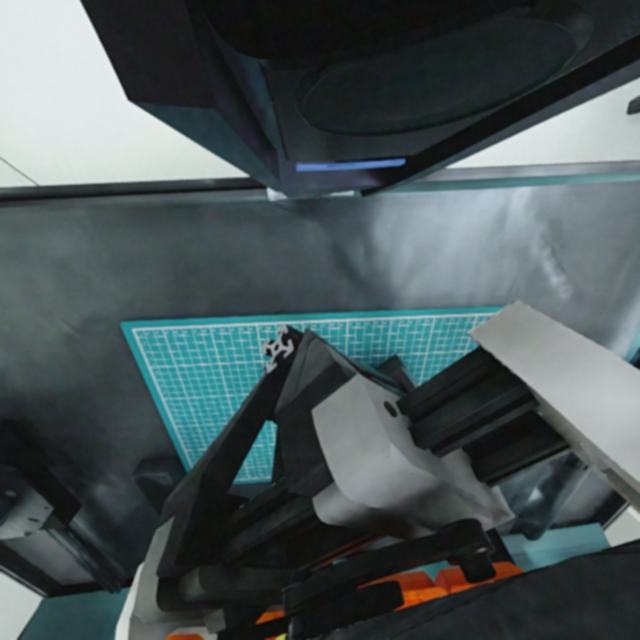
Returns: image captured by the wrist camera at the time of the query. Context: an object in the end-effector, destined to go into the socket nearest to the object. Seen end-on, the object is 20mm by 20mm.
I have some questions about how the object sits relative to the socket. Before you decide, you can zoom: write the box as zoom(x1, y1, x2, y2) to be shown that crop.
zoom(350, 340, 450, 440)
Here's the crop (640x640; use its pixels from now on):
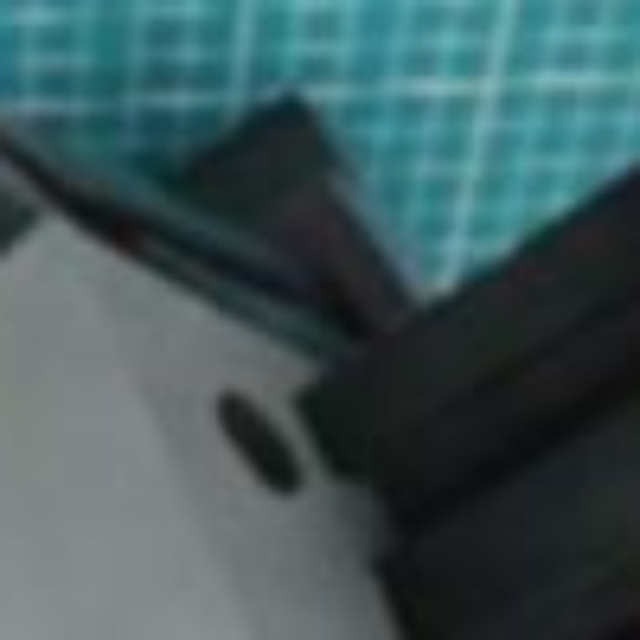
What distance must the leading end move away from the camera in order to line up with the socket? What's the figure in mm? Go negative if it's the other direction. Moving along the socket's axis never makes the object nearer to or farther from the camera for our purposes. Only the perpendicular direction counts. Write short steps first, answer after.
Leading end at (276, 354), socket at (309, 368)
Gap along the axis ≈ 15.1 mm
Pushed straight in, it lands at (310, 369)
Its miss has a component of 1.6 px nearer to the camera
Scale that way ≈ 6.81 px/mm
Offset = 1.6 / 6.81 = 0.2 mm
Answer: 0.2
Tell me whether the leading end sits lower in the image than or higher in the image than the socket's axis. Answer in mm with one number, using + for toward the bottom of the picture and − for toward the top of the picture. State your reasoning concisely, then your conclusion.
Leading end at (276, 354), socket at (309, 368)
Gap along the axis ≈ 15.1 mm
Pushed straight in, it lands at (310, 369)
Its miss has a component of 0.3 px toward the bottom of the picture
Scale that way ≈ 6.71 px/mm
Offset = 0.3 / 6.71 = 0.0 mm
Answer: 0.0
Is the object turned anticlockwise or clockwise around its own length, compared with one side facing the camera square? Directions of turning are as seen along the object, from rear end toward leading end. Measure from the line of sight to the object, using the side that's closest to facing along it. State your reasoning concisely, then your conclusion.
Across its leading end, its midline runs from (223, 393) to (331, 313)
Square to the camera, that would run from (254, 421) to (298, 287)
So it's rolled about 35° clockwise
Answer: clockwise
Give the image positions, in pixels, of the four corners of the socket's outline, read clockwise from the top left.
(211, 342), (328, 265), (416, 396), (289, 475)
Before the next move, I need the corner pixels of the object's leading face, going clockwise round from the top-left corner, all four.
(188, 334), (292, 256), (373, 375), (260, 455)
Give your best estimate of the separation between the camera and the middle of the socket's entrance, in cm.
24.8 cm
